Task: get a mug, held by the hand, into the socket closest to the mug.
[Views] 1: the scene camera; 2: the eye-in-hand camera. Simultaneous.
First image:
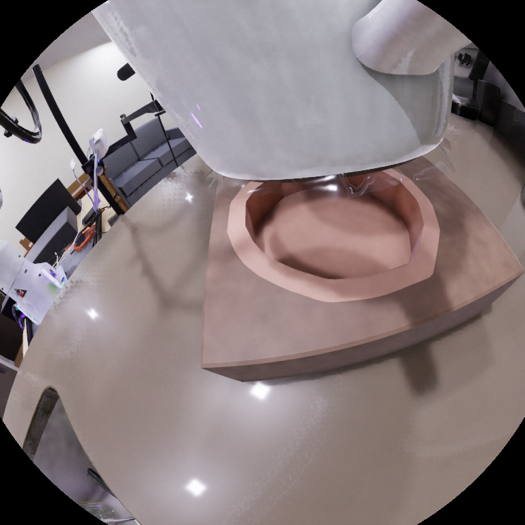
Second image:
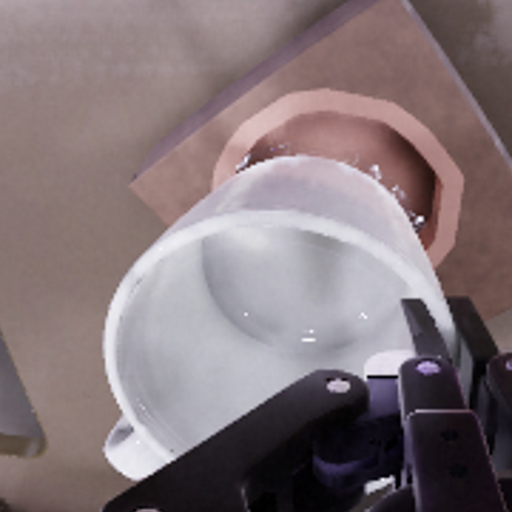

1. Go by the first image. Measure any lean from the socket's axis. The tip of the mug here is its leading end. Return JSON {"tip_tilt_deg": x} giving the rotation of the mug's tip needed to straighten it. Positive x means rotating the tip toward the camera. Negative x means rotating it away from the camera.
{"tip_tilt_deg": -2}
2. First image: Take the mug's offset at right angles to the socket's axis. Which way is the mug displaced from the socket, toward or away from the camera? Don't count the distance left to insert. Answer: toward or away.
toward
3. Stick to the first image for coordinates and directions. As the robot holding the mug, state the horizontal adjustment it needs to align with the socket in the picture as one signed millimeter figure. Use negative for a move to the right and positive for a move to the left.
-3 mm
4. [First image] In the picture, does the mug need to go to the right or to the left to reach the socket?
It needs to go to the right.
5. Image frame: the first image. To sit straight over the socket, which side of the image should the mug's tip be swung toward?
Left
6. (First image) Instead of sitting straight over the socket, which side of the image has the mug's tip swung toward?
Right
